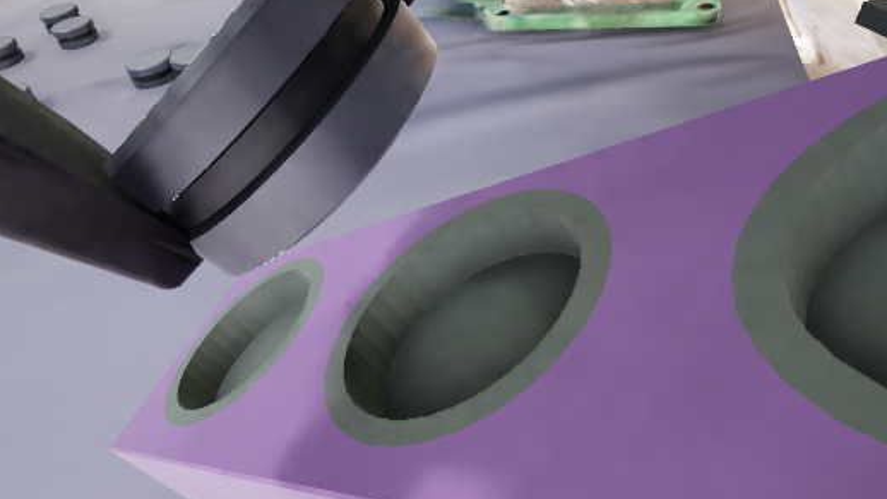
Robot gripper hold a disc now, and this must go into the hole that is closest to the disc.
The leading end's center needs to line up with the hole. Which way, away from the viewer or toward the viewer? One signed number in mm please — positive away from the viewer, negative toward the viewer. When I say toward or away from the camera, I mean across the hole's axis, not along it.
2.2
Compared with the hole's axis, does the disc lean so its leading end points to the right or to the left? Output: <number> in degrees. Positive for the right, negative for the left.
6
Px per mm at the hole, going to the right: 7.3
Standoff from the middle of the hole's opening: 26.1 mm
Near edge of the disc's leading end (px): [356, 200]
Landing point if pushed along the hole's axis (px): [451, 312]
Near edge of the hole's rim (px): [508, 372]
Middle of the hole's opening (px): [449, 303]
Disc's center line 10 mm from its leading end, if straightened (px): [260, 85]
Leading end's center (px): [324, 161]
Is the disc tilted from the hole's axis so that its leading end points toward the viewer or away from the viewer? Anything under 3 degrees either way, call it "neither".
neither
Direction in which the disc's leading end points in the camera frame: [0.66, 0.56, 0.50]
